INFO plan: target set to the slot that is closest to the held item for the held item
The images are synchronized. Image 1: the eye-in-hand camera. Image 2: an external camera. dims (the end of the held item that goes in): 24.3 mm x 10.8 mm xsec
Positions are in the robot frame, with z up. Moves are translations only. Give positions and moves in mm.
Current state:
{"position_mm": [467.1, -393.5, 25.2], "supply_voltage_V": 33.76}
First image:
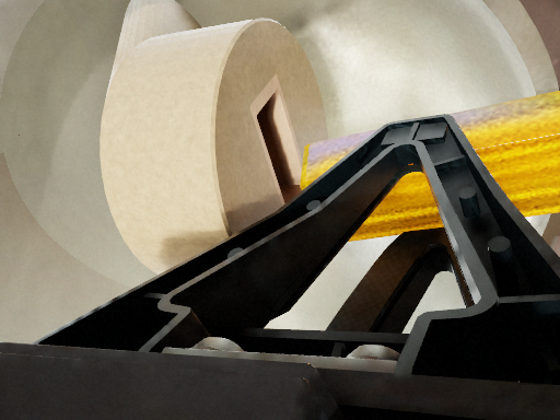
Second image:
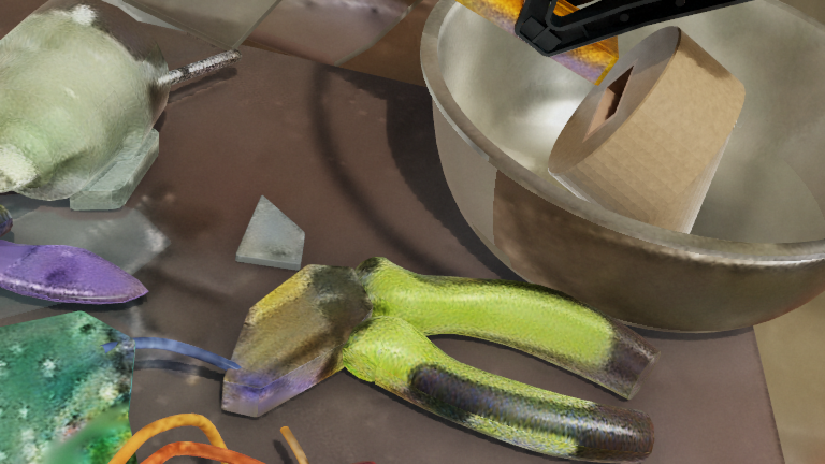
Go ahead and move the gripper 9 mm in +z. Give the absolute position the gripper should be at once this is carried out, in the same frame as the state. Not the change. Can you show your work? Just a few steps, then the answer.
Now at [467.1, -393.5, 25.2]
Move by [0.0, 0.0, 9.0]
x: 467.1 + 0.0 = 467.1
y: -393.5 + 0.0 = -393.5
z: 25.2 + 9.0 = 34.2
Answer: [467.1, -393.5, 34.2]
